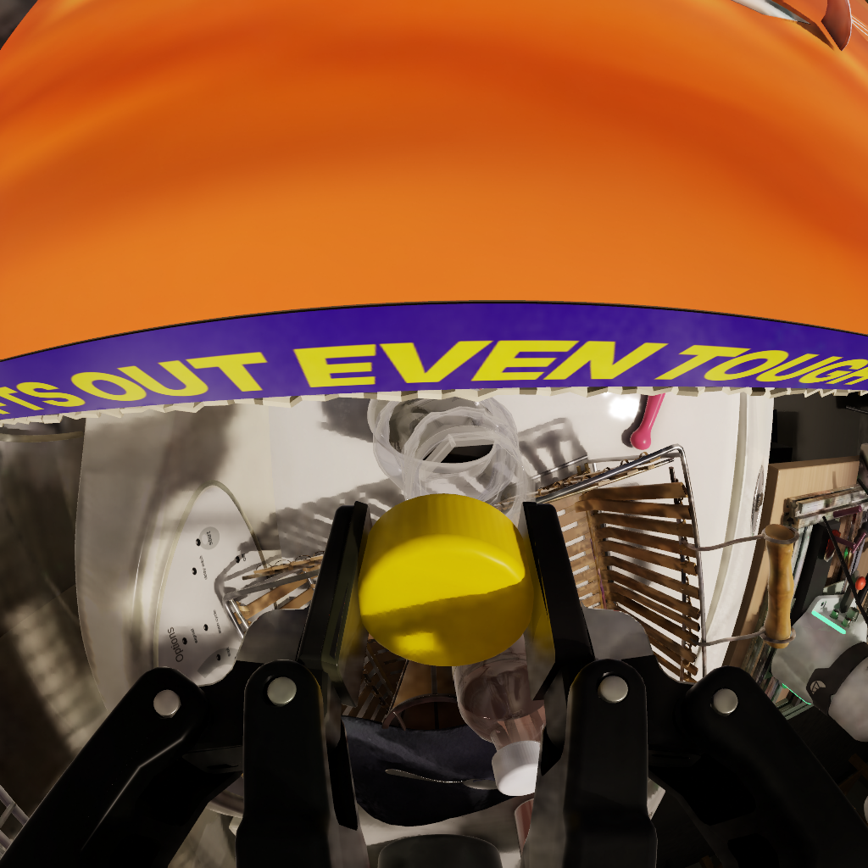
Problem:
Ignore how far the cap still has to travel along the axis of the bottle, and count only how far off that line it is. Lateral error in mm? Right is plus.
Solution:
-11 mm

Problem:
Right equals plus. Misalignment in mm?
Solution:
-11 mm

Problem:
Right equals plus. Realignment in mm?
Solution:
11 mm

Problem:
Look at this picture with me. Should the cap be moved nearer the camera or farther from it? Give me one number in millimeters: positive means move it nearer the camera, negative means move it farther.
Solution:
+8 mm

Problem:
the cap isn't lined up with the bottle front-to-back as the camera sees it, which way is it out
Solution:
back, away from the camera

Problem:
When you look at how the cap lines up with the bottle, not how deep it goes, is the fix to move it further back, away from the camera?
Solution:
No

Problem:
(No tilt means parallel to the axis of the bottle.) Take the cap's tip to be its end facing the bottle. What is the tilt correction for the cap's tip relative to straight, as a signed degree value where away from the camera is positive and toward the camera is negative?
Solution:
+13°

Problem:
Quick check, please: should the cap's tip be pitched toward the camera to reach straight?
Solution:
No

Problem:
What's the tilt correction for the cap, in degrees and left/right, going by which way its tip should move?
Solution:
7° left
